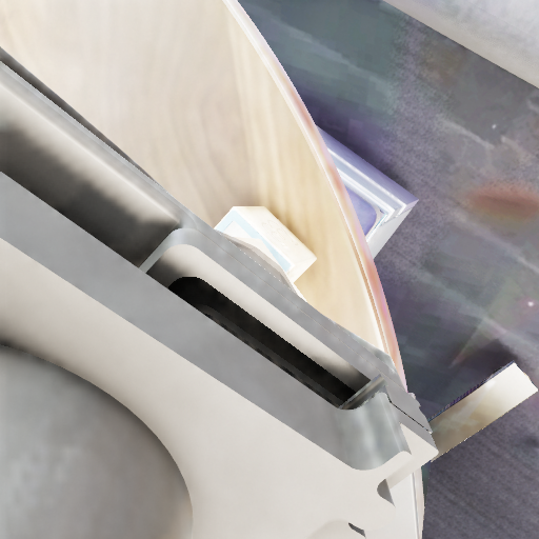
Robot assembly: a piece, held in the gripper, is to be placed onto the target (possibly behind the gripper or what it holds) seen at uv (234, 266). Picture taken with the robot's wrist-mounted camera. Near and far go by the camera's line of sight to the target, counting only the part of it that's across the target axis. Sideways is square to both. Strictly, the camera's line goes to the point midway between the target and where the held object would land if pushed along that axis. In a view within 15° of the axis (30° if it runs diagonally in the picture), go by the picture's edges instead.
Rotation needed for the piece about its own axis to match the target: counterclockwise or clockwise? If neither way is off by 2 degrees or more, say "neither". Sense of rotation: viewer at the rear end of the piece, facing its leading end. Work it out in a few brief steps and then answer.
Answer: Across its leading end, its midline runs from x=228, y=264 to x=281, y=339
Matched to the target, that would run from x=224, y=268 to x=285, y=336
So it's rolled about 6° clockwise
Final answer: counterclockwise
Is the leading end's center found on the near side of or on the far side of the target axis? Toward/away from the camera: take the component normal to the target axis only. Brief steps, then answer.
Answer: Leading end at x=254, y=301, target at x=234, y=266
Gap along the axis ≈ 4.1 mm
Pushed straight on, it lands at x=258, y=298
Its miss has a component of 7.2 px to the near side
Scale that way ≈ 2.74 px/mm
Offset = 7.2 / 2.74 = 2.6 mm
Final answer: near side
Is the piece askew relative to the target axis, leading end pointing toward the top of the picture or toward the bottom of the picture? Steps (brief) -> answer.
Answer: Leading end at x=254, y=301
10 mm back along its center line: x=241, y=305
If it were straight, that would be at x=243, y=308
The difference has a component of 3.5 px toward the top of the picture
At about 3.24 px/mm, that's 3.5 / 3.24 = 1.1 mm
Its rear end leans asin(1.1 / 10) = 6° that way, so its leading end points toward the bottom of the picture
Final answer: down
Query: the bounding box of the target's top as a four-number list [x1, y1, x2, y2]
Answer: [181, 206, 291, 324]
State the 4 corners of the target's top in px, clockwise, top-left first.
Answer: x=233, y=206, x=291, y=266, x=236, y=324, x=181, y=266
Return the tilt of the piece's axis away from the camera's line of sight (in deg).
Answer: 24
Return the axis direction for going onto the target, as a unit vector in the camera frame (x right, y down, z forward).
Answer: [0.33, -0.16, 0.93]
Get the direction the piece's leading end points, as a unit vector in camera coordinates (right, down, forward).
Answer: [0.37, -0.06, 0.93]
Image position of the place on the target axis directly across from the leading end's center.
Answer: x=229, y=268
